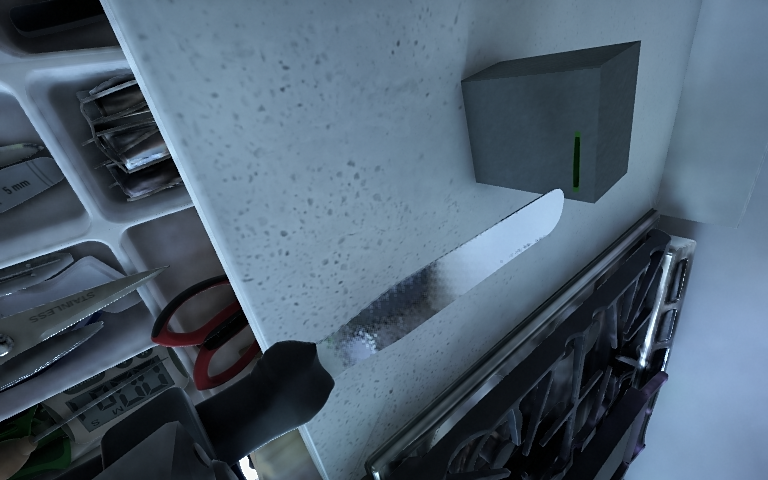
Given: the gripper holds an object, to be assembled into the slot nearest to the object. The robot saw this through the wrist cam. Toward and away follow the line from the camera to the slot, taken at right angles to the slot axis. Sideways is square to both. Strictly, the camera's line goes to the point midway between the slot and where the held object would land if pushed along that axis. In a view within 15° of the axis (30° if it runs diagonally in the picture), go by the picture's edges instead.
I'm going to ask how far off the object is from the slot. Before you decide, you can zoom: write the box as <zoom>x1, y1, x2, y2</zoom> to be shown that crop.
<zoom>400, 110, 640, 350</zoom>
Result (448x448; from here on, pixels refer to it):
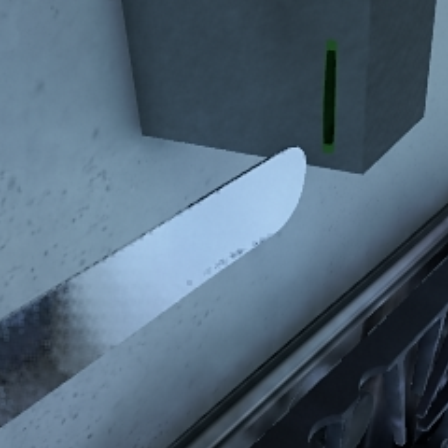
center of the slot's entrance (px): (329, 99)
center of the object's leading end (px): (303, 177)
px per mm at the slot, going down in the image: 3.5
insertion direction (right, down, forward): [0.75, -0.52, 0.41]
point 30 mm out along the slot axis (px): (273, 145)
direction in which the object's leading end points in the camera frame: [0.81, -0.43, 0.39]
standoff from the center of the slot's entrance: 22 mm
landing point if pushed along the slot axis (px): (341, 143)

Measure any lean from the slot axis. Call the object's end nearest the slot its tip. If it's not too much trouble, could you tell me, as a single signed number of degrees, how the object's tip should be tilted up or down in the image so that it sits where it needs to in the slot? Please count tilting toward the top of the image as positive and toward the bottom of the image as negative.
+5.8°

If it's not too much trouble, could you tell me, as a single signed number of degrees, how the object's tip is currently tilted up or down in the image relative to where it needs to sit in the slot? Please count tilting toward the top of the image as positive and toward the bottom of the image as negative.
-5.8°

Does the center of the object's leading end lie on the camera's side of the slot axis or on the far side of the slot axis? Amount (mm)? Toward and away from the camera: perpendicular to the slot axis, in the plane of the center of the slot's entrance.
far side, 8 mm

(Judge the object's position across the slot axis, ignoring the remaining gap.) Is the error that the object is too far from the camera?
Yes
